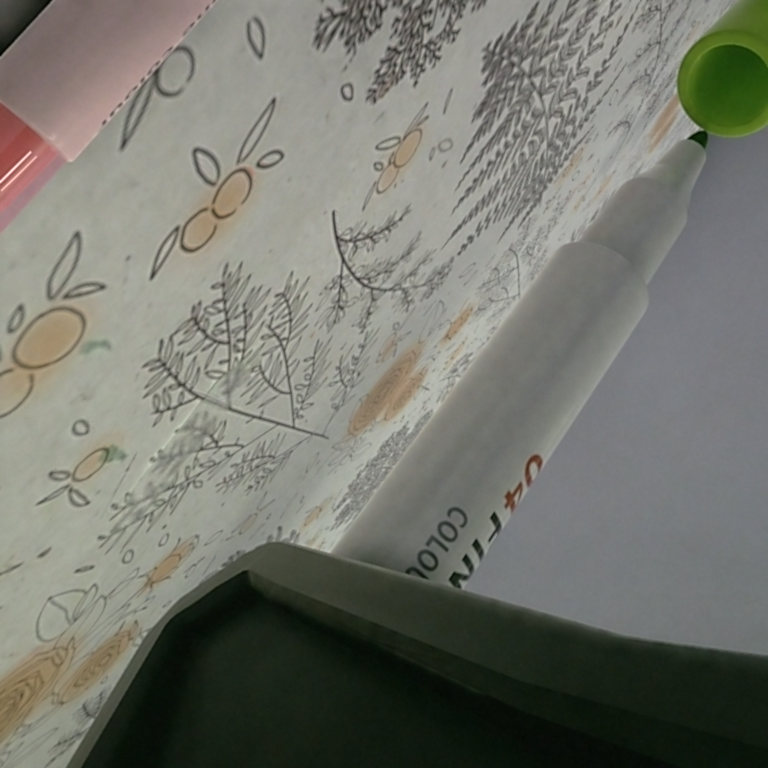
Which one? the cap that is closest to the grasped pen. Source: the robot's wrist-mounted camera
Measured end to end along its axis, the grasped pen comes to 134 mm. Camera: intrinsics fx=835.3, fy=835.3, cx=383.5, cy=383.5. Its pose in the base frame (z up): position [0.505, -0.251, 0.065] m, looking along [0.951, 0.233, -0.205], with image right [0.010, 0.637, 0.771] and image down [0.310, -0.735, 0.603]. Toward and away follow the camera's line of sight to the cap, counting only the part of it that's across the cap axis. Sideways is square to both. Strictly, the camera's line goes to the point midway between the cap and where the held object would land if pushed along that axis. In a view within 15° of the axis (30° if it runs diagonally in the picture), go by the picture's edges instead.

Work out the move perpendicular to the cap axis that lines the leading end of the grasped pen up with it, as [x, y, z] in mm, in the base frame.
[-5.0, 1.7, -0.6]
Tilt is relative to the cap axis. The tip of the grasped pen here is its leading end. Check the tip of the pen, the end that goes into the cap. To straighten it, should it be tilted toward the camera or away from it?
Away from it
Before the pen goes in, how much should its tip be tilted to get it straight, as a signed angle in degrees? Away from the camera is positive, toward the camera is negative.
+9°
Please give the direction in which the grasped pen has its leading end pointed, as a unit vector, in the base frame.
[0.15, 0.99, -0.07]
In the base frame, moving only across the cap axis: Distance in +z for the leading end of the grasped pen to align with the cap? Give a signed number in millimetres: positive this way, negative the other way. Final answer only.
-1
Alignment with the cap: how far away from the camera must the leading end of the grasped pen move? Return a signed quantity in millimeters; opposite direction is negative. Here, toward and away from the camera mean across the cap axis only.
-5
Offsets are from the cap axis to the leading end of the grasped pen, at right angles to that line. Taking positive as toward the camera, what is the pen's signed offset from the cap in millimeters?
-5 mm
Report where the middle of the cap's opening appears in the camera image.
(728, 86)
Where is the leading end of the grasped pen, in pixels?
(704, 132)
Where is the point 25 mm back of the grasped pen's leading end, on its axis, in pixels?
(592, 292)
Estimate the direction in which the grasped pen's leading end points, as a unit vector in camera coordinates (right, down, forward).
[0.57, -0.72, 0.38]
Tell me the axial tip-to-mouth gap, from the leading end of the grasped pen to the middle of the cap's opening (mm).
1 mm
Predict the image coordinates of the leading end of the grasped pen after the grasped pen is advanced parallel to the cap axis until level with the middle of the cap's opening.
(707, 129)
